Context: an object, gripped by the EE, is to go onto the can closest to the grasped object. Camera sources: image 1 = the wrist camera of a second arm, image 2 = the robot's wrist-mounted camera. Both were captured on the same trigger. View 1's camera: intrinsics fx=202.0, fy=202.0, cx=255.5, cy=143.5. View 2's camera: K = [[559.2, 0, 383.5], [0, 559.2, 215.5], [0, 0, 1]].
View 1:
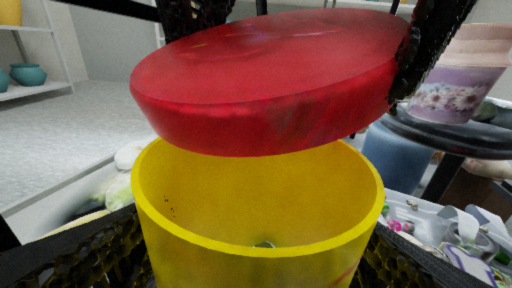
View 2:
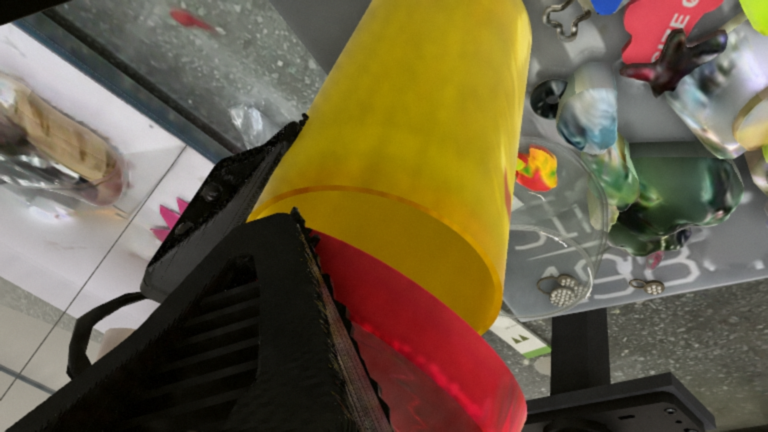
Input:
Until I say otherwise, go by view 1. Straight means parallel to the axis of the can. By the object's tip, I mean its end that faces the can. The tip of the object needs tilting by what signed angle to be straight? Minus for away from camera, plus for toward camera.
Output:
+16°

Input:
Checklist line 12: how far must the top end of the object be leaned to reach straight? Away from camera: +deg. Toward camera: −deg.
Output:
16°

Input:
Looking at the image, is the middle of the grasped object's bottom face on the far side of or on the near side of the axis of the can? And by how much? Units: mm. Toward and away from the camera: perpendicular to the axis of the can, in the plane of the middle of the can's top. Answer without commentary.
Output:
Far side, 14 mm

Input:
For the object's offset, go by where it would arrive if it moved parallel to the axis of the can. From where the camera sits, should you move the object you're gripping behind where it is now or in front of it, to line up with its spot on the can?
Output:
In front

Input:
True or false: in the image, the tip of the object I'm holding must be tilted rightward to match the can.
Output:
False
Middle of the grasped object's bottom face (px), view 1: [265, 75]
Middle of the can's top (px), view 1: [259, 152]
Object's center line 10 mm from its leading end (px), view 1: [261, 47]
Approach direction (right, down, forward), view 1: [-0.07, 0.90, 0.44]
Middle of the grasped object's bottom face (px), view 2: [367, 337]
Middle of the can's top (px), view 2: [367, 283]
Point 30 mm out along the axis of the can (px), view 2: [341, 369]
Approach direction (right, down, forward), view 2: [0.22, -0.71, 0.67]
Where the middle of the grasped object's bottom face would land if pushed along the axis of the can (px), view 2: [388, 261]
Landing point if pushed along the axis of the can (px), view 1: [259, 137]
